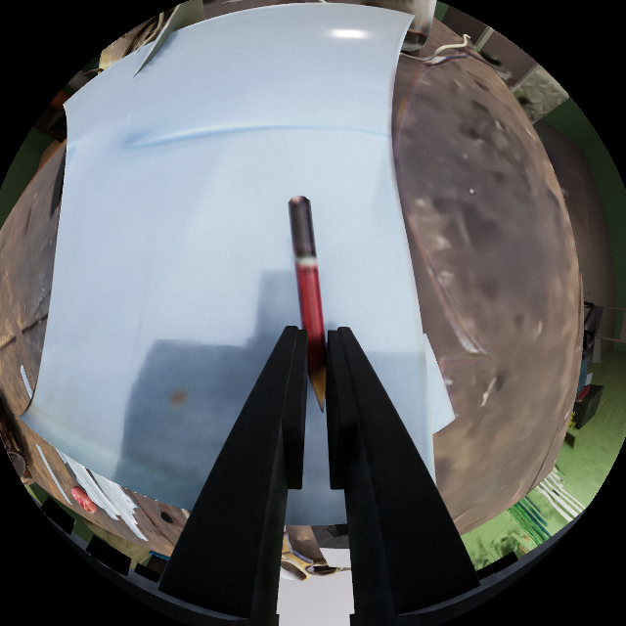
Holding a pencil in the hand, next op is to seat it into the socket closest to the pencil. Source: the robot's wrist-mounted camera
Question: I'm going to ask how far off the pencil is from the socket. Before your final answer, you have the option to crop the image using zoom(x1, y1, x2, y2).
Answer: zoom(200, 310, 460, 570)
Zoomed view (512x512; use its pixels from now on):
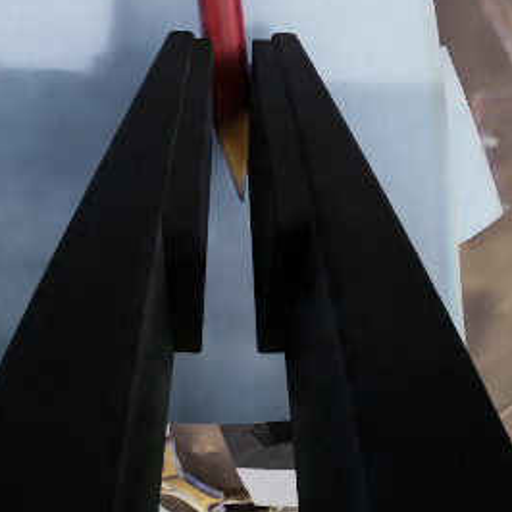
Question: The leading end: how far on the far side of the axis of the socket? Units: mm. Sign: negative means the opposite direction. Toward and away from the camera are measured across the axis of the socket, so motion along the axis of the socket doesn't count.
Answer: -3.2
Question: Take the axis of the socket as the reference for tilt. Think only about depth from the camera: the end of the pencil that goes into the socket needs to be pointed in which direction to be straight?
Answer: Toward the camera
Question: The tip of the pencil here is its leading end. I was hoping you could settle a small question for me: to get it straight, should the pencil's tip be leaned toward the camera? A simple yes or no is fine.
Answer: Yes
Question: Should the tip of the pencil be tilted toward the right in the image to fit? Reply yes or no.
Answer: yes
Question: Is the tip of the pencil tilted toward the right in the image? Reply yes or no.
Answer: no
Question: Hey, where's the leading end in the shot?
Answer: (242, 201)
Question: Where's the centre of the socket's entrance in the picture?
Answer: (277, 428)
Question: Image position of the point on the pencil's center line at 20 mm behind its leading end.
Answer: (230, 96)
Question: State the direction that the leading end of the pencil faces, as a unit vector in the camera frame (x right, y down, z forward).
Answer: [0.11, 0.99, 0.10]
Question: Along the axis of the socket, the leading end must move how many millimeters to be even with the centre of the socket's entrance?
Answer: 78.2 mm
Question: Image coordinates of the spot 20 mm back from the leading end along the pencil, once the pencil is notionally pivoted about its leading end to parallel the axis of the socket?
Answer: (217, 97)
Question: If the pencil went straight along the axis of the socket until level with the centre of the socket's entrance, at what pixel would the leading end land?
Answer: (300, 431)
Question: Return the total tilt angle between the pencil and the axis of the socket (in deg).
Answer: 6°
